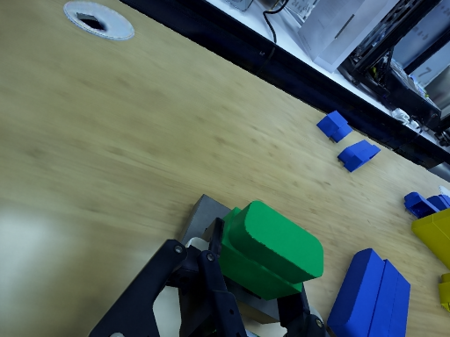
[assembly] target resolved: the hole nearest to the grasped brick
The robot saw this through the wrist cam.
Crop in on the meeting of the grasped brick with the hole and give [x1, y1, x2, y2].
[140, 177, 300, 337]
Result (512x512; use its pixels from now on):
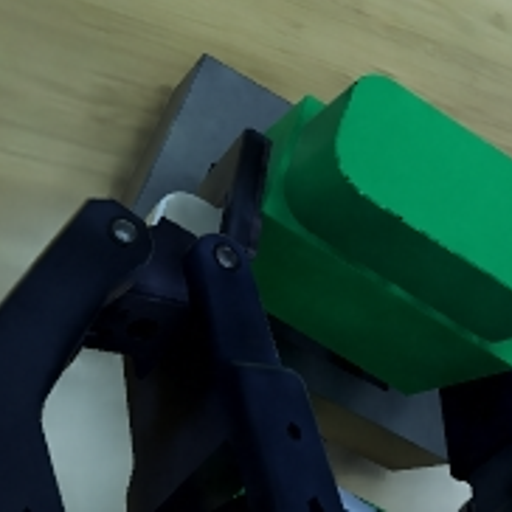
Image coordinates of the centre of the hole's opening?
[297, 272]
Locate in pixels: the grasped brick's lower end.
[319, 271]
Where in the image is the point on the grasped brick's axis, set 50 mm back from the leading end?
[444, 205]
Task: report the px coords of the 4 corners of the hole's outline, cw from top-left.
[212, 160], [407, 269], [388, 393], [165, 276]
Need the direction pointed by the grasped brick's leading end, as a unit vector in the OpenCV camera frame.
[-0.46, 0.55, 0.69]
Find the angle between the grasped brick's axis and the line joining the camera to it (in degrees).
34.6°
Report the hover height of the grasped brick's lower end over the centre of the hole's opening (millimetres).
10 mm
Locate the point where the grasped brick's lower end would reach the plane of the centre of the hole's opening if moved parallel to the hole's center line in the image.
[299, 281]
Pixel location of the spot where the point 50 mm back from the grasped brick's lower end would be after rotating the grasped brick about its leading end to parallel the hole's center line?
[443, 205]
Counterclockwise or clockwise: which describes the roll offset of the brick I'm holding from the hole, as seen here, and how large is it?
Clockwise, 2.9°.
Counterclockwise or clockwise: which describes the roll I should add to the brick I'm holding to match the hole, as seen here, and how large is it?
Counterclockwise, 2.9°.
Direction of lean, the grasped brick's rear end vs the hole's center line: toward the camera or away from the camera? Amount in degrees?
away, 0.3°
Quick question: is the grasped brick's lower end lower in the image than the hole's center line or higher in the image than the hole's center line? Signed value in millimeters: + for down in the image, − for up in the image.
+2
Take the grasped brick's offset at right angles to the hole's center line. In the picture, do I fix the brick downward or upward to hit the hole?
Fix it upward in the picture.
